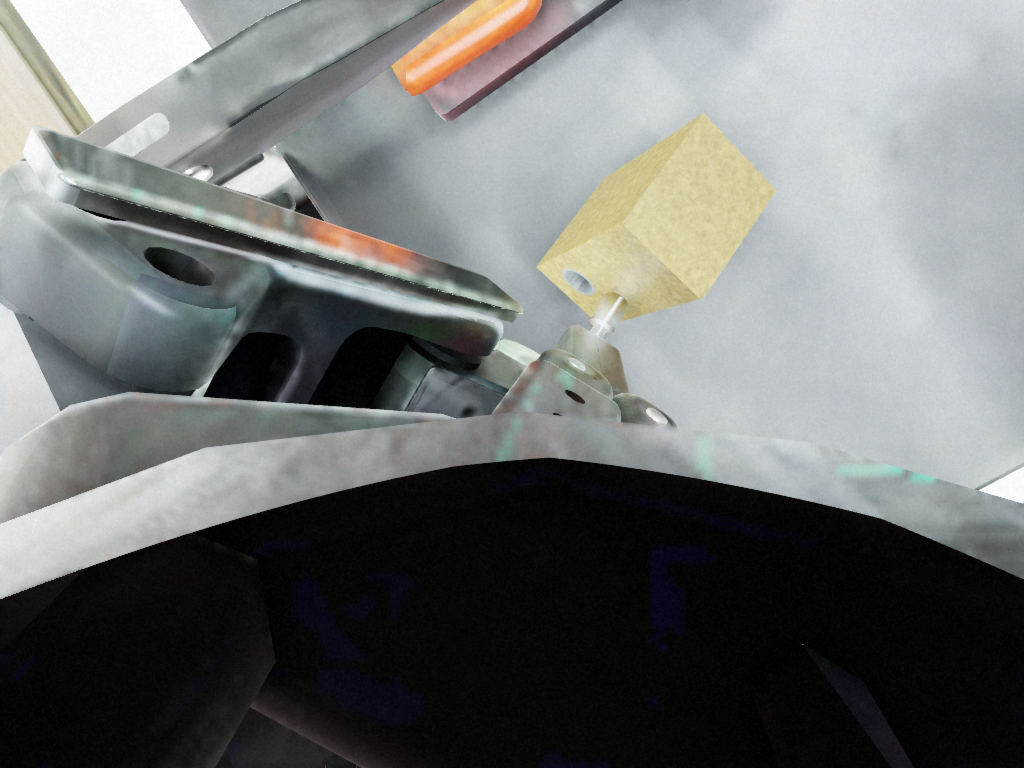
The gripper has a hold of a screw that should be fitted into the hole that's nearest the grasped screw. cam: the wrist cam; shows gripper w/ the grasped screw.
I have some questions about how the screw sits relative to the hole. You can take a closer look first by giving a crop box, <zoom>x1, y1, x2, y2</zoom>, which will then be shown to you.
<zoom>530, 230, 710, 410</zoom>
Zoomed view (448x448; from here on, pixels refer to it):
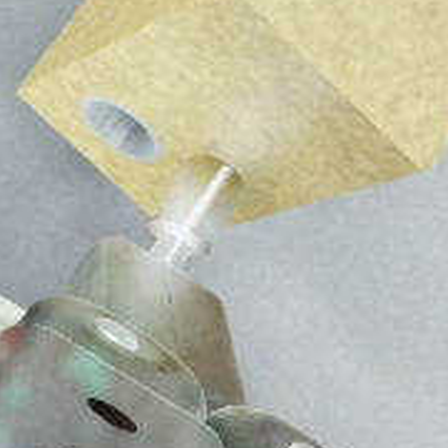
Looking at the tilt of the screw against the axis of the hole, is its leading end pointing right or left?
left
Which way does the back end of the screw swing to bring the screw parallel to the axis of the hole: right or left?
left
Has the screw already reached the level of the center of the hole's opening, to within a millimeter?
yes
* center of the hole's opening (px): [120, 129]
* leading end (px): [218, 173]
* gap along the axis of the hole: 0.8 mm
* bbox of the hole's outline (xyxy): [86, 101, 154, 157]
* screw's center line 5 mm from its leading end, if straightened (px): [186, 216]
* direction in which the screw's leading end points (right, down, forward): [0.52, -0.81, 0.27]
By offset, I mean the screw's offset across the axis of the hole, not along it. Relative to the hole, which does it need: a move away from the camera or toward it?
away
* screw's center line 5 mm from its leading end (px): [190, 219]
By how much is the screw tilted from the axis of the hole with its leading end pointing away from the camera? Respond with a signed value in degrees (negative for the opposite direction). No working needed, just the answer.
-1
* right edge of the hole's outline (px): [153, 153]
